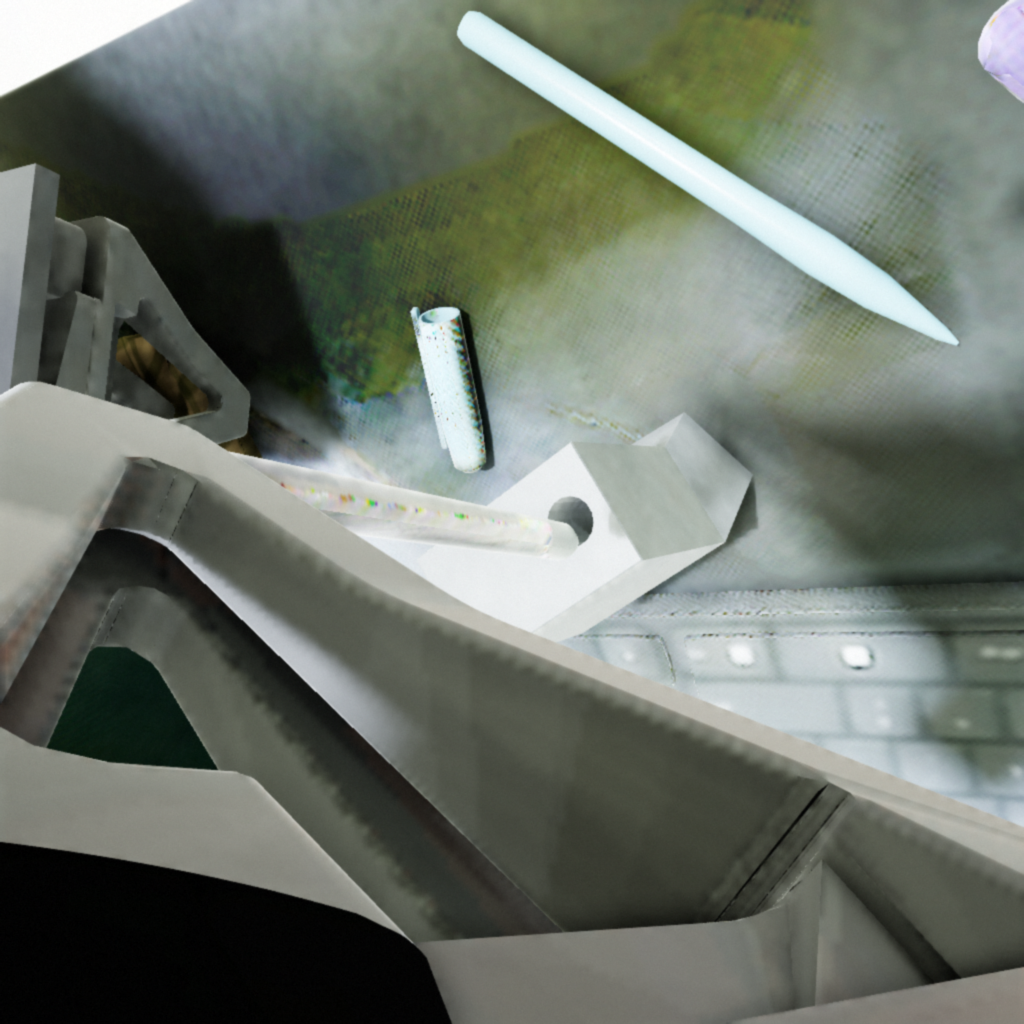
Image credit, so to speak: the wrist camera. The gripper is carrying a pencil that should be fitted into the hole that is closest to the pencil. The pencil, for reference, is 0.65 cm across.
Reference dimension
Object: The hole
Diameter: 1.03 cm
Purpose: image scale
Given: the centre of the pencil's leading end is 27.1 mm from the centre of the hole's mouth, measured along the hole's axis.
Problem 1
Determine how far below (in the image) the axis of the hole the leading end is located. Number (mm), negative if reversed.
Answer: 3.8
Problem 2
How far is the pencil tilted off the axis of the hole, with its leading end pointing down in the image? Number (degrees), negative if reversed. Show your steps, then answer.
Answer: Leading end at [566, 542]
50 mm back along its center line: [402, 514]
If it were straight, that would be at [392, 568]
The difference has a component of 52.4 px up in the image
At about 7.89 px/mm, that's 52.4 / 7.89 = 6.6 mm
Its tail end leans asin(6.6 / 50) = 8° that way, so its leading end points down in the image
Final answer: 8
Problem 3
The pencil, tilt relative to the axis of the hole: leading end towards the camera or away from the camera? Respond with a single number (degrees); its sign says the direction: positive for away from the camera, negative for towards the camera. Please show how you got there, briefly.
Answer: Leading end at [566, 542]
50 mm back along its center line: [402, 514]
If it were straight, that would be at [392, 568]
The difference has a component of 14.4 px towards the camera
At about 6.39 px/mm, that's 14.4 / 6.39 = 2.3 mm
Its tail end leans asin(2.3 / 50) = 3° that way, so its leading end points away from the camera
Final answer: 3
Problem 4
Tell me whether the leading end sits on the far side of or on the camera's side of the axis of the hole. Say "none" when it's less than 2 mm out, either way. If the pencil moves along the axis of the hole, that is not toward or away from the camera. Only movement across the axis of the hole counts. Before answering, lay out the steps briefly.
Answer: Leading end at [566, 542], hole at [570, 521]
Gap along the axis ≈ 27.1 mm
Pushed straight in, it lands at [626, 533]
Its miss has a component of 54.8 px towards the camera
Scale that way ≈ 4.55 px/mm
Offset = 54.8 / 4.55 = 12.0 mm
Final answer: Camera's side
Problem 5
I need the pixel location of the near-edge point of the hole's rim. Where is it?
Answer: [593, 518]
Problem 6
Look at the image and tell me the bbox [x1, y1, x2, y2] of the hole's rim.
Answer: [547, 496, 593, 546]
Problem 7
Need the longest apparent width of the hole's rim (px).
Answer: 51
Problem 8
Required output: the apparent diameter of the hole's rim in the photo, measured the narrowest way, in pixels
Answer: 45
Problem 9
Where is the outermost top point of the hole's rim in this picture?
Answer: [566, 496]
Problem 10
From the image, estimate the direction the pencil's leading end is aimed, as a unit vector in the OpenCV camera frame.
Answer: [0.46, 0.10, 0.88]
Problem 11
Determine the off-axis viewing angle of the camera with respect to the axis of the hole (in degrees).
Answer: 26
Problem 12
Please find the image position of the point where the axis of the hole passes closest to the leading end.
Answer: [503, 528]
